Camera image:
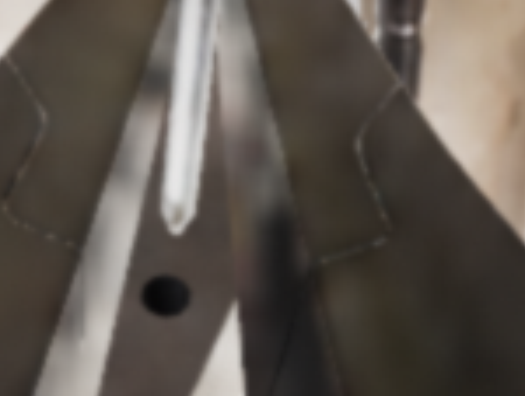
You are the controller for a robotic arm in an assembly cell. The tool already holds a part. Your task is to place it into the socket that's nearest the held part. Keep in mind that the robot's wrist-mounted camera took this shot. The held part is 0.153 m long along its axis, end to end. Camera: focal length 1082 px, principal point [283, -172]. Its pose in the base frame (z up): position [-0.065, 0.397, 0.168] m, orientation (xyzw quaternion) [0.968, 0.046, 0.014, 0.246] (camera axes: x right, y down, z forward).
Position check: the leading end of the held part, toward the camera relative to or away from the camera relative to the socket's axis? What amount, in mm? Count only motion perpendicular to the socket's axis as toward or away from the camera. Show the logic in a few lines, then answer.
Leading end at [175, 228], socket at [166, 295]
Gap along the axis ≈ 7.2 mm
Pushed straight in, it lands at [171, 266]
Its miss has a component of 29.6 px away from the camera
Scale that way ≈ 6.5 px/mm
Offset = 29.6 / 6.5 = 4.6 mm
=> 4.6 mm away
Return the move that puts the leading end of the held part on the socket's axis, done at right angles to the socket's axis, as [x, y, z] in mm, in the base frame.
[-0.3, 0.0, 4.5]
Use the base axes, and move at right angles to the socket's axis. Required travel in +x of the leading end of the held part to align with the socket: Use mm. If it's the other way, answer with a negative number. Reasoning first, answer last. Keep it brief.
Move right ≈ -0.2 mm, along [1.00, -0.04, 0.01]
Move away from the camera ≈ -4.6 mm, along [0.01, 0.00, -1.00]
x: -0.2 × 1.0 + -4.6 × 0.01 = -0.2 mm
=> -0.2
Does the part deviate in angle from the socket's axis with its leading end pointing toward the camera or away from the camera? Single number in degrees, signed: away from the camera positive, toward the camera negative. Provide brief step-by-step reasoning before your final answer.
If it were straight, the part would be seen about 41° from end-on
It's seen about 36° from end-on
Its rear end leans 41 - 36 = 5° toward the camera, so its leading end points away from the camera
=> 5
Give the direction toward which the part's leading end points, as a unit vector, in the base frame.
[-0.04, -1.00, -0.08]
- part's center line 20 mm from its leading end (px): [189, 123]
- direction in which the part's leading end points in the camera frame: [-0.14, 0.83, 0.54]
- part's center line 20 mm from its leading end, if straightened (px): [189, 113]
